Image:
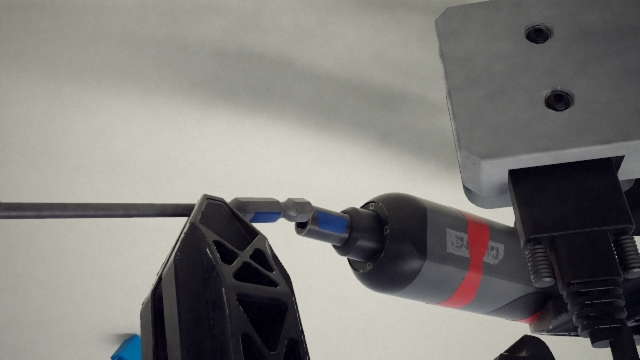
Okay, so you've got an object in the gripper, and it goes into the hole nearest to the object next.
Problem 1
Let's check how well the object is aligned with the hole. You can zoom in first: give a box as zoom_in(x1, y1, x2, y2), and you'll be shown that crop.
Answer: zoom_in(220, 110, 390, 280)
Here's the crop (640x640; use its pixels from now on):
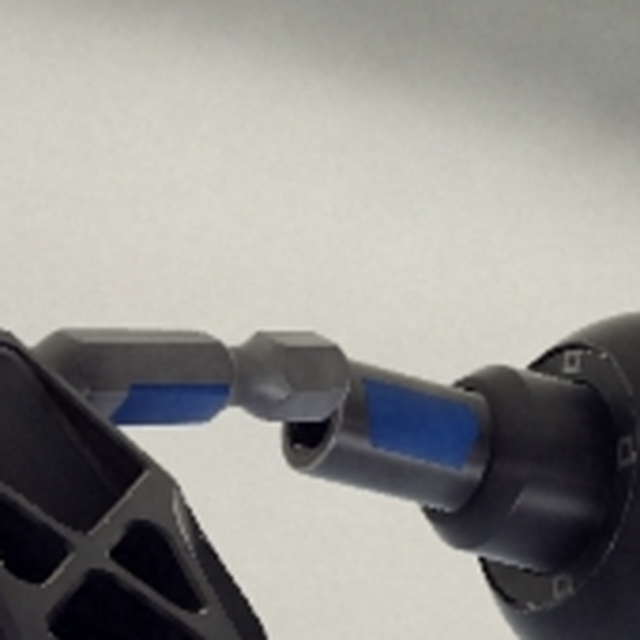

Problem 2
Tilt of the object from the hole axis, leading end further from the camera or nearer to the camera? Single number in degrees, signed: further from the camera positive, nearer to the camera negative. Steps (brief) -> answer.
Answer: If it were straight, the object would be seen about 62° from end-on
It's seen about 48° from end-on
Its tail end leans 62 - 48 = 14° nearer to the camera, so its leading end points further from the camera
So: 14

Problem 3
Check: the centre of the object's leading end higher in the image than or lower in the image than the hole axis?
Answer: Higher

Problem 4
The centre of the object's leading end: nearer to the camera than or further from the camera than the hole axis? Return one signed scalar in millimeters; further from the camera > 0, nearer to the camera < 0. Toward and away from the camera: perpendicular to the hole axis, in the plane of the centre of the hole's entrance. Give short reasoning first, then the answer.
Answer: Leading end at [327, 376], hole at [310, 412]
Gap along the axis ≈ 3.7 mm
Pushed straight in, it lands at [367, 386]
Its miss has a component of 47.7 px nearer to the camera
Scale that way ≈ 5.9 px/mm
Offset = 47.7 / 5.9 = 8.1 mm
So: -8.1
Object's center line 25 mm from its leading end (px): [68, 376]
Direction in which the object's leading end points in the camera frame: [0.73, 0.03, 0.68]
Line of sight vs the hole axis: 62 degrees
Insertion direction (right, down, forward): [0.84, 0.26, 0.48]
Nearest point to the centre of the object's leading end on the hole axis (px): [272, 402]
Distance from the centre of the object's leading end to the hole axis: 8.7 mm
